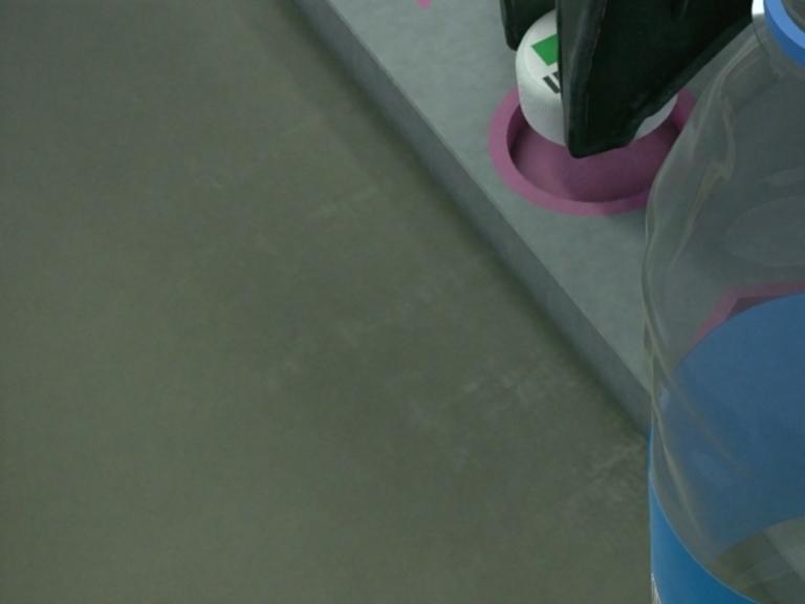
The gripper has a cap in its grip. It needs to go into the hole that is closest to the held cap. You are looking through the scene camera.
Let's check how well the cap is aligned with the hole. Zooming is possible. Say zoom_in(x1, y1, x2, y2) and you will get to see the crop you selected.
zoom_in(410, 0, 750, 340)
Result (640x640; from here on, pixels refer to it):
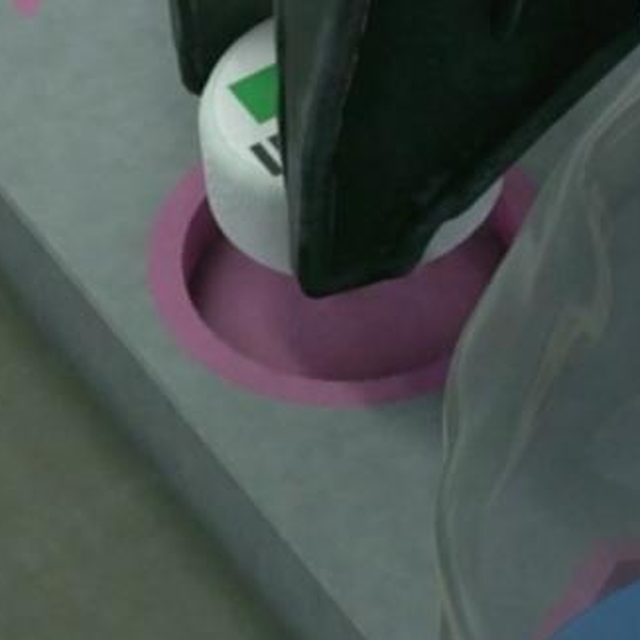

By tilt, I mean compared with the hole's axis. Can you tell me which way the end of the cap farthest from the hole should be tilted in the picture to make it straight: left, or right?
Right

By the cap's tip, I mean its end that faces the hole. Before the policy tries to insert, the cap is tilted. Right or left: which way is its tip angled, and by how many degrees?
Right, 3 degrees

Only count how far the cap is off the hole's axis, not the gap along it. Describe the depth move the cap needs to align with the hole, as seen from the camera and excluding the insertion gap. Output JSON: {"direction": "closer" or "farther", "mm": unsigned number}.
{"direction": "closer", "mm": 1.7}

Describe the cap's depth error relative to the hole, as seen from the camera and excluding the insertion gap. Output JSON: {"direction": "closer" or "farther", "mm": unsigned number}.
{"direction": "farther", "mm": 1.7}

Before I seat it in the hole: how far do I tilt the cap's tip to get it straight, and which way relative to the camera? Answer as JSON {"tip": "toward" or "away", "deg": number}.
{"tip": "away", "deg": 2}

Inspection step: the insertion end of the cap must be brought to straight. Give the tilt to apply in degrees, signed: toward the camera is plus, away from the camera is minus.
-2°
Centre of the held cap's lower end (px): (355, 172)
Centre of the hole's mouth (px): (350, 253)
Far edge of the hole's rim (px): (342, 130)
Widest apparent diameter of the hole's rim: 338 px
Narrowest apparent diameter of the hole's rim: 249 px
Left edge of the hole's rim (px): (181, 264)
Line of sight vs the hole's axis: 42 degrees
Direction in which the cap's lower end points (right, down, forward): [0.15, 0.65, 0.75]

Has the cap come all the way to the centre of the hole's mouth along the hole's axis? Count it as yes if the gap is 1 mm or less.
No
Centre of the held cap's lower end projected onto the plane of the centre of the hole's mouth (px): (360, 241)
